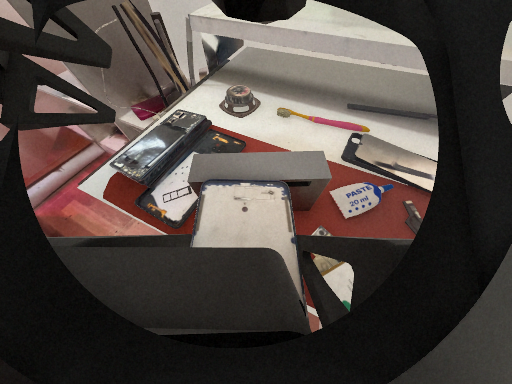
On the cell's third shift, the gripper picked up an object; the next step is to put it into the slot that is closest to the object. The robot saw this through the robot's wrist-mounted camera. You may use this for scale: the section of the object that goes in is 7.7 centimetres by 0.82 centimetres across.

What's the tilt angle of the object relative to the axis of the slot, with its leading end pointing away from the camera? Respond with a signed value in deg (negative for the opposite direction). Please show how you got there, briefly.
If it were straight, the object would be seen about 56° from end-on
It's seen about 56° from end-on
Its back end leans 56 - 56 = 0°
Answer: 0
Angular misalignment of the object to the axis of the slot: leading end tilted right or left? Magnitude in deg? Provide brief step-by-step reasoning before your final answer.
Leading end at [245, 181]
50 mm back along its center line: [245, 236]
If it were straight, that would be at [245, 236]
The difference has a component of 0.1 px left
At about 1.32 px/mm, that's 0.1 / 1.32 = 0.1 mm
Its back end leans asin(0.1 / 50) = 0° that way
Answer: 0°
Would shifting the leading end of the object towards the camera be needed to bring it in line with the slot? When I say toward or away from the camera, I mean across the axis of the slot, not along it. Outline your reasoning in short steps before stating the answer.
Leading end at [245, 181], slot at [272, 184]
Gap along the axis ≈ 6.3 mm
Pushed straight in, it lands at [246, 176]
Its miss has a component of 9.8 px towards the camera
Scale that way ≈ 0.58 px/mm
Offset = 9.8 / 0.58 = 16.9 mm
Answer: no
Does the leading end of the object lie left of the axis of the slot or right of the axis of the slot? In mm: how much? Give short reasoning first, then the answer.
Leading end at [245, 181], slot at [272, 184]
Gap along the axis ≈ 6.3 mm
Pushed straight in, it lands at [246, 176]
Its miss has a component of 25.8 px left
Scale that way ≈ 1.02 px/mm
Offset = 25.8 / 1.02 = 25.3 mm
Answer: left, 25.3 mm
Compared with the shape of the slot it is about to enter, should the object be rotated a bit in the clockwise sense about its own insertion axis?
No
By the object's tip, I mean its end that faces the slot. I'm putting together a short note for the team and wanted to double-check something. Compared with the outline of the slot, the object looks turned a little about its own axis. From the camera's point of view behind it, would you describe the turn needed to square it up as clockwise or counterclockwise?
Counterclockwise
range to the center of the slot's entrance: 16.4 cm
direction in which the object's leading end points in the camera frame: [-0.02, -0.86, 0.51]
